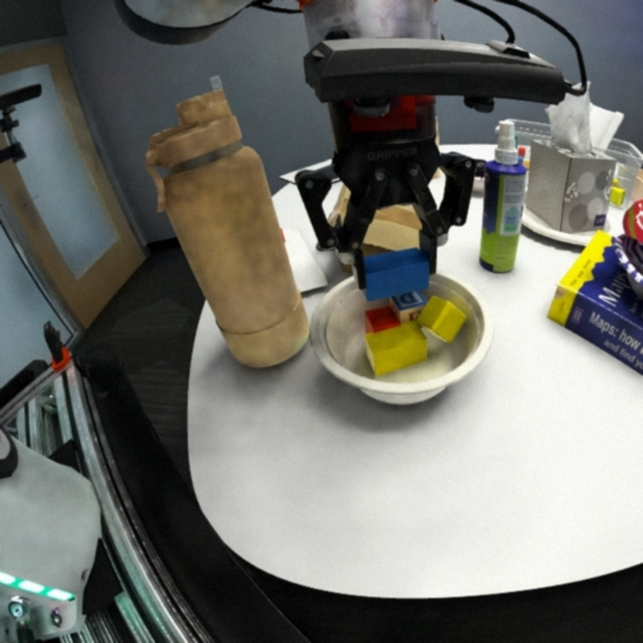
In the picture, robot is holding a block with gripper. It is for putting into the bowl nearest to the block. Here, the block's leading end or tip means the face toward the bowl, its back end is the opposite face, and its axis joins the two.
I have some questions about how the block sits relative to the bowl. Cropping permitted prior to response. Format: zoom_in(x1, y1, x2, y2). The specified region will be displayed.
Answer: zoom_in(240, 150, 580, 490)
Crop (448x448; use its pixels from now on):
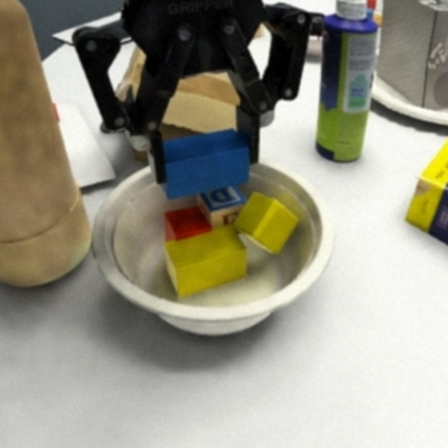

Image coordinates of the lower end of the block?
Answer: (202, 180)

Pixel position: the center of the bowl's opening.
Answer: (212, 218)

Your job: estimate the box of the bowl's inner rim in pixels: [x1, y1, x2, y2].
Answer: [104, 157, 321, 306]

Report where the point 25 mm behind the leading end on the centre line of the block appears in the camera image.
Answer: (201, 149)

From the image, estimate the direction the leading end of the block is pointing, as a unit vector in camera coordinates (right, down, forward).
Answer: [0.14, 0.75, 0.64]

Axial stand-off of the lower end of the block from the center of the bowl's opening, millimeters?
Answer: 3.1 mm

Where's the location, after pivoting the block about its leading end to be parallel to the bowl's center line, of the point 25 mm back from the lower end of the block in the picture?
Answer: (200, 149)

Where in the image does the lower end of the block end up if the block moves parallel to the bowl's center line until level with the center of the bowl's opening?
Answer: (202, 183)

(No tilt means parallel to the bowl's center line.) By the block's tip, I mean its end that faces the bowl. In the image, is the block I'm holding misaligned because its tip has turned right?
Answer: No

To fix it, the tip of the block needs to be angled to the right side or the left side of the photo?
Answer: It needs to be angled to the right side.

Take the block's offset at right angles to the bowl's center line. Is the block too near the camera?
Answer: No

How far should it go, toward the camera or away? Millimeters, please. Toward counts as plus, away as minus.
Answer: +36.6 mm

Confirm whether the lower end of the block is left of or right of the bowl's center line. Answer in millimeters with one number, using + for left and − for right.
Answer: +5.6

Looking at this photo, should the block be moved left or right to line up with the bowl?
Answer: It should be moved right.

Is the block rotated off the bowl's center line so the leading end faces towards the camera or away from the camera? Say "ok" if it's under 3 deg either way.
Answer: ok

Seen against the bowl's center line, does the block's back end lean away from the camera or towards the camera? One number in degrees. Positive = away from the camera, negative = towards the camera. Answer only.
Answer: +1

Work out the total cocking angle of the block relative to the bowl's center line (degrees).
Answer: 3 deg
